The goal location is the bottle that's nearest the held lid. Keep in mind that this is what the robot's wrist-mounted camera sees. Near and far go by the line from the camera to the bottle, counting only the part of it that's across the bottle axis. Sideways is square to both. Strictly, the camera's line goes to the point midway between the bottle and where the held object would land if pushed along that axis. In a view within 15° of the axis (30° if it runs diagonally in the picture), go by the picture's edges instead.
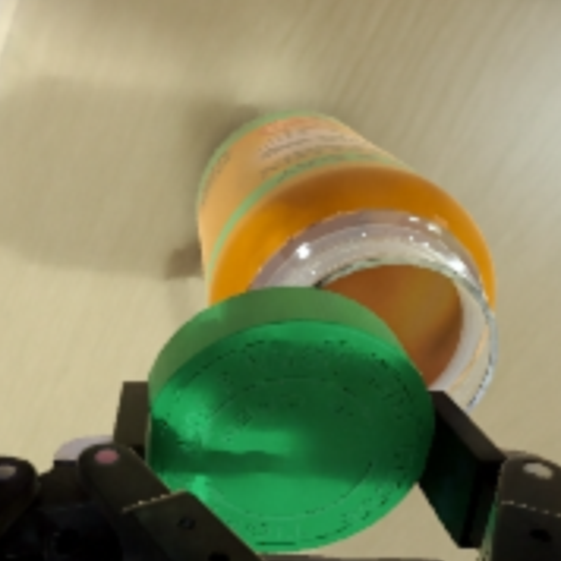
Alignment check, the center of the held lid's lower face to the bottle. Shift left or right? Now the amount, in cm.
right, 2.89 cm
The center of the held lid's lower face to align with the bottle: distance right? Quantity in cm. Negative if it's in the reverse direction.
2.89
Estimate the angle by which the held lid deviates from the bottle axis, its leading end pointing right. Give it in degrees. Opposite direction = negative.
0
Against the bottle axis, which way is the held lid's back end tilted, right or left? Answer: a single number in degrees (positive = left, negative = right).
0
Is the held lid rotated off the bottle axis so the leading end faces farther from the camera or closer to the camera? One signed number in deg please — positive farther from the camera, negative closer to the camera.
-3
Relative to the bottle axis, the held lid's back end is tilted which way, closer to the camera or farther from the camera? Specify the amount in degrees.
farther, 3 deg
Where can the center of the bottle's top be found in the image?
(379, 368)
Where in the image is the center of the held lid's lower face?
(275, 409)
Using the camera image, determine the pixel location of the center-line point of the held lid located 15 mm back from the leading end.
(284, 443)
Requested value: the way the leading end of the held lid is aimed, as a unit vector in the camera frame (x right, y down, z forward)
[0.00, -0.52, 0.86]
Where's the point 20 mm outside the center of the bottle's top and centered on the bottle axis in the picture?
(402, 407)
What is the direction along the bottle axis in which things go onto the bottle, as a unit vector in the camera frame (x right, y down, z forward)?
[0.03, -0.48, 0.88]
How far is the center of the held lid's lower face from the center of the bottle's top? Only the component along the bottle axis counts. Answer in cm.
0.76 cm
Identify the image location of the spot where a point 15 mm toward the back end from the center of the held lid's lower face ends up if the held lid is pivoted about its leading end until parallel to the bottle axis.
(283, 441)
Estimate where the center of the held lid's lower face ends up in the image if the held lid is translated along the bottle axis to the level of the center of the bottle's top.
(271, 394)
